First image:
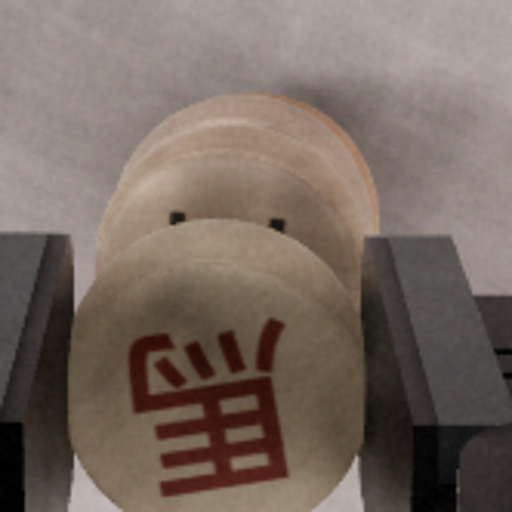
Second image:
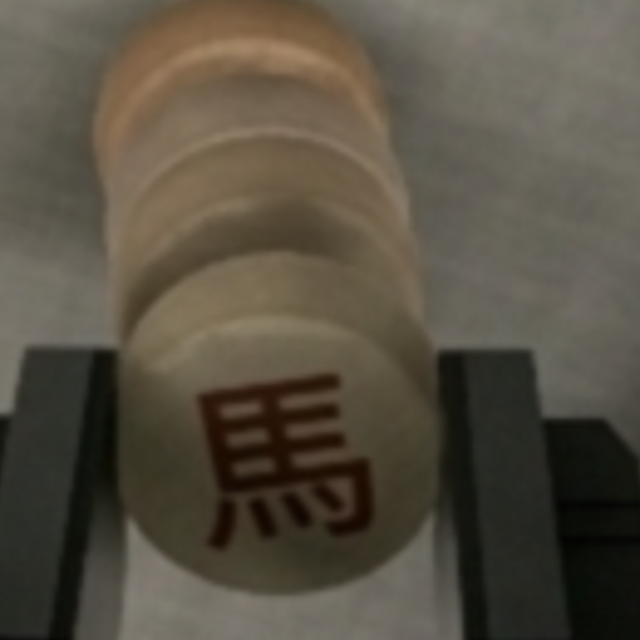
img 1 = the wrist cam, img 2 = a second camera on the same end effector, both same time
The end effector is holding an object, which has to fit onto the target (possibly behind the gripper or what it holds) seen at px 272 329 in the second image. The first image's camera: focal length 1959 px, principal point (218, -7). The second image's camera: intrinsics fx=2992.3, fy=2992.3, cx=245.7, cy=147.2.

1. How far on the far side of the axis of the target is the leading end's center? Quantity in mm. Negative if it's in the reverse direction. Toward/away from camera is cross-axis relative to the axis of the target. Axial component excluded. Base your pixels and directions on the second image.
-2.4

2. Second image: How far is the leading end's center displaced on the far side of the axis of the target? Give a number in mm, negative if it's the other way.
-2.4

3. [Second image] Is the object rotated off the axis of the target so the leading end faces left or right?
Right

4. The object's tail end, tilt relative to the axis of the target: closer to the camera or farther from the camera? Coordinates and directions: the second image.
Closer

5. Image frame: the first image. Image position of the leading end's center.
(216, 351)

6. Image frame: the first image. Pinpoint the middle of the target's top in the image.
(226, 282)

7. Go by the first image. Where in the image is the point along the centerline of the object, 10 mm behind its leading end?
(216, 404)

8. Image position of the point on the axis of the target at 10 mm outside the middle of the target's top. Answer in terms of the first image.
(214, 320)

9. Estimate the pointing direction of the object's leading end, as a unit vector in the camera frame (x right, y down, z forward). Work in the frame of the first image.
[0.00, -0.24, 0.97]

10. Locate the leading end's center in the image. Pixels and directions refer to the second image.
(280, 387)

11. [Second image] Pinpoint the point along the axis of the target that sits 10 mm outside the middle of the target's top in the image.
(283, 403)

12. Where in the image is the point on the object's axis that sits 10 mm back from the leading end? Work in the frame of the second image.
(278, 461)

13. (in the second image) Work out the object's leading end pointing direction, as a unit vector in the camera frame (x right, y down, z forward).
[0.02, -0.47, 0.88]

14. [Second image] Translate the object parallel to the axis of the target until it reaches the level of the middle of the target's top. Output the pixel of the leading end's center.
(268, 305)

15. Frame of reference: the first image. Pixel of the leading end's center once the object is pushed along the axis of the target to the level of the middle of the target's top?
(229, 307)
